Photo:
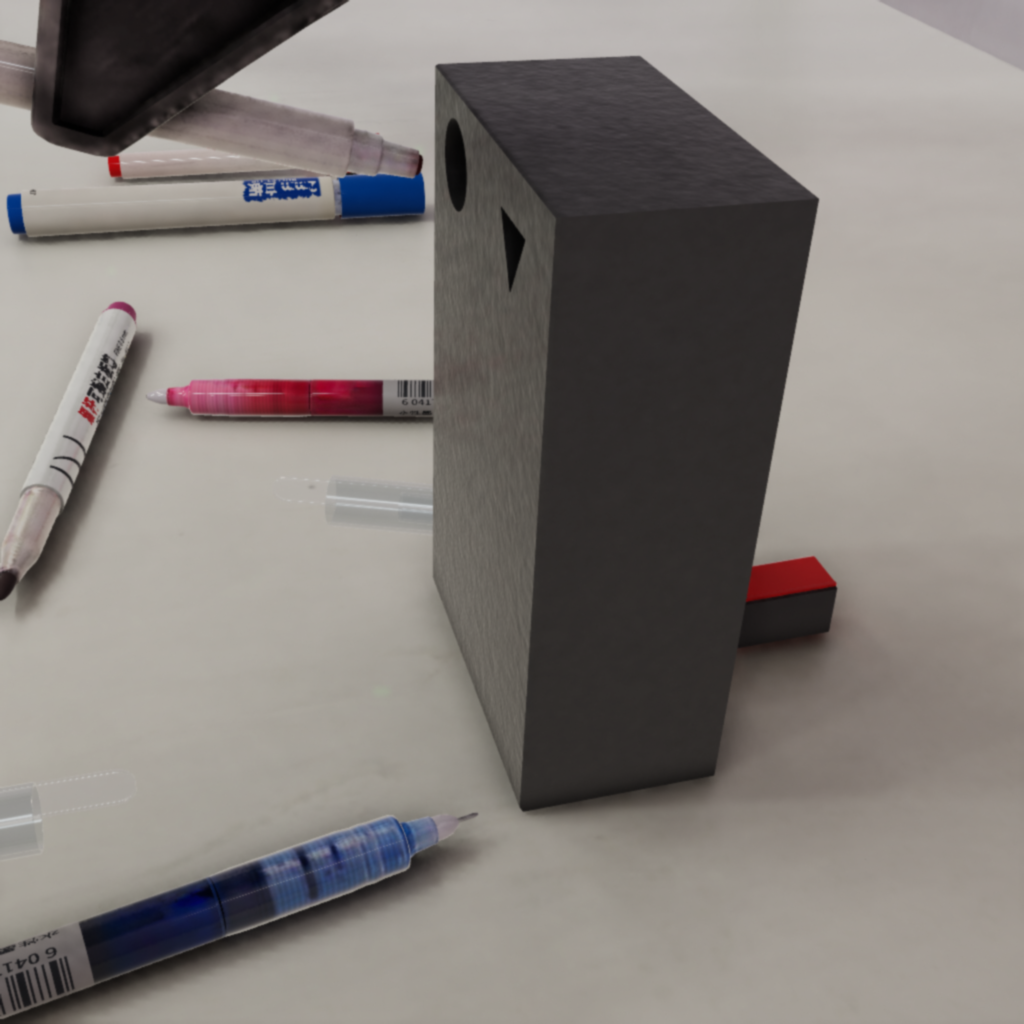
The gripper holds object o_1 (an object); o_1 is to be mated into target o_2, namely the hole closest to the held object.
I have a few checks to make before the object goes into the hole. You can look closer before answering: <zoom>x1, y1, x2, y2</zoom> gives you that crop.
<zoom>240, 10, 540, 310</zoom>
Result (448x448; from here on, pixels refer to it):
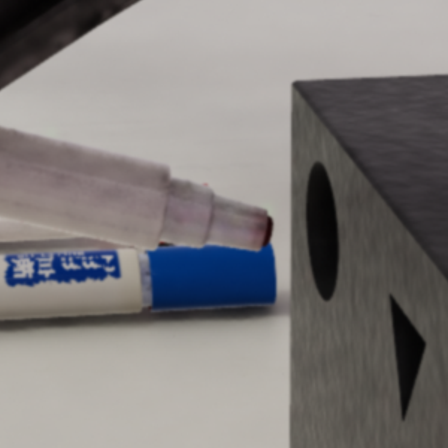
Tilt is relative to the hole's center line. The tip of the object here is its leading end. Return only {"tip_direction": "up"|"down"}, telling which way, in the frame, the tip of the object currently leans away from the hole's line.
{"tip_direction": "down"}
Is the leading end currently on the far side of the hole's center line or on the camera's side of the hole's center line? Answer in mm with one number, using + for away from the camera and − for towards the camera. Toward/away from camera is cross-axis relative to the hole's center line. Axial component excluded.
0
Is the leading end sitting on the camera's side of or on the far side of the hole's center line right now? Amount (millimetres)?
0 mm
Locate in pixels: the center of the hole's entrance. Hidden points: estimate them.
(321, 231)
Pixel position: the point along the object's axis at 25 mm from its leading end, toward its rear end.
(50, 183)
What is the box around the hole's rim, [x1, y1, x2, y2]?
[306, 161, 338, 301]
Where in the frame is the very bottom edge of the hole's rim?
(326, 301)
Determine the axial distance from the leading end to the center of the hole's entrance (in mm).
6 mm
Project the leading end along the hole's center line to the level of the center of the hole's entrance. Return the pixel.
(320, 229)
